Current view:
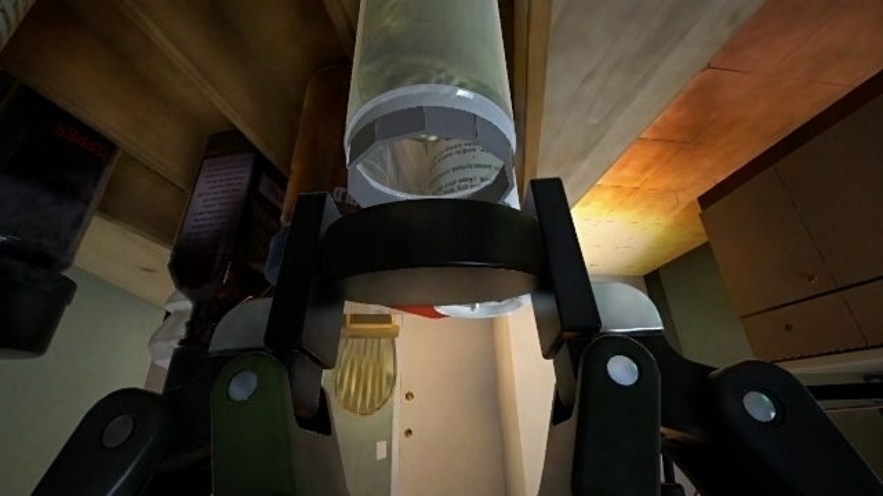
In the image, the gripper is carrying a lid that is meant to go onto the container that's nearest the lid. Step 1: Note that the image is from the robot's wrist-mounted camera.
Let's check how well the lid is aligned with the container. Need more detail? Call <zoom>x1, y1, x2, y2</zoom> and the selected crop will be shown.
<zoom>270, 70, 640, 440</zoom>
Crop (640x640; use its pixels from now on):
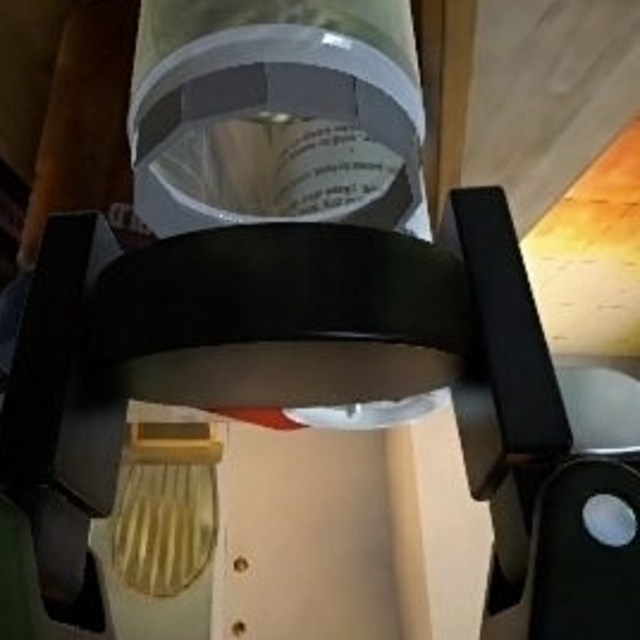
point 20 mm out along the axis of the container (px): (280, 325)
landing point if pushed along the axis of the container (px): (280, 198)
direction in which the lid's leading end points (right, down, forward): [-0.04, -0.96, 0.29]
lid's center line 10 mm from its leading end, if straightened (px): (283, 363)
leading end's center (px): (282, 296)
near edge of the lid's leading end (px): (282, 220)
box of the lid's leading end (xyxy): [93, 220, 468, 339]
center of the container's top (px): (278, 206)
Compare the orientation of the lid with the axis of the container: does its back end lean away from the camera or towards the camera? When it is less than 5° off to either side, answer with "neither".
away
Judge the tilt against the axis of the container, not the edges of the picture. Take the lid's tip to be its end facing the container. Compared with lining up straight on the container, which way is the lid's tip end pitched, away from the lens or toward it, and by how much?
Toward the lens, 8.1°
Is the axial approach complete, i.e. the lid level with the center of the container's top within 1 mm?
no
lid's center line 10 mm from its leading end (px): (284, 366)
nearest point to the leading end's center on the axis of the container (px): (279, 302)
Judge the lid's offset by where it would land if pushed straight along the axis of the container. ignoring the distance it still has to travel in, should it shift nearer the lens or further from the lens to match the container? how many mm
further from the lens, 2.2 mm
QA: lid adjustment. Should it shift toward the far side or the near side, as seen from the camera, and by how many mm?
Far side, 2.2 mm
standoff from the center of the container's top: 16.5 mm
